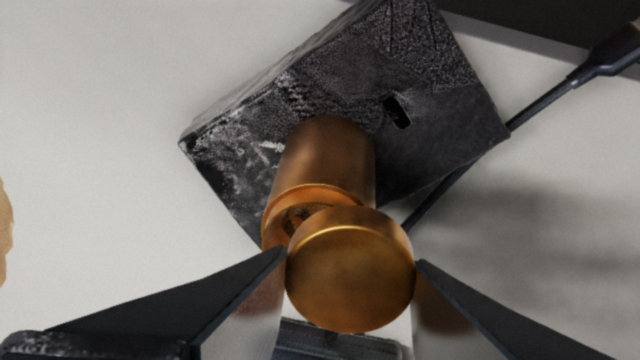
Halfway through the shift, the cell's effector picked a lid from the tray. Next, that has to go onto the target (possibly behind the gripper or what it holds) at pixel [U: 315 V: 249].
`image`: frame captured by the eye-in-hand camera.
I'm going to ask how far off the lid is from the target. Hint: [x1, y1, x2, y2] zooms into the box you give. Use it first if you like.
[180, 30, 510, 360]
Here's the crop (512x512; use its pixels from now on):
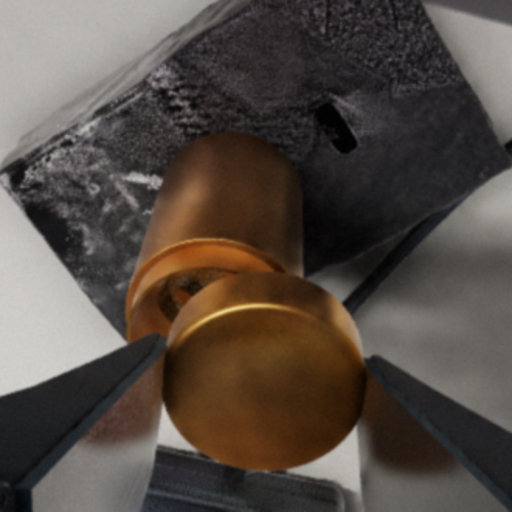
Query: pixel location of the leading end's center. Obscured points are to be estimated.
(263,356)
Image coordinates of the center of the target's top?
(210,340)
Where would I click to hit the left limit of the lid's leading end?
(166,347)
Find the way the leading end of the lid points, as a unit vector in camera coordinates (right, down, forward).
[0.06, -0.43, 0.90]
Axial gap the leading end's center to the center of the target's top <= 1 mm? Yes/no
no
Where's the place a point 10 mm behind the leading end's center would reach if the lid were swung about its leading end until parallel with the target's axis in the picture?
(261,393)
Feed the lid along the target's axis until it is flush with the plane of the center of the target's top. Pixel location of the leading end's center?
(265,333)
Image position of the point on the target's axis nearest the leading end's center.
(206,363)
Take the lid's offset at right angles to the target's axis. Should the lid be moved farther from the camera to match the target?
Yes
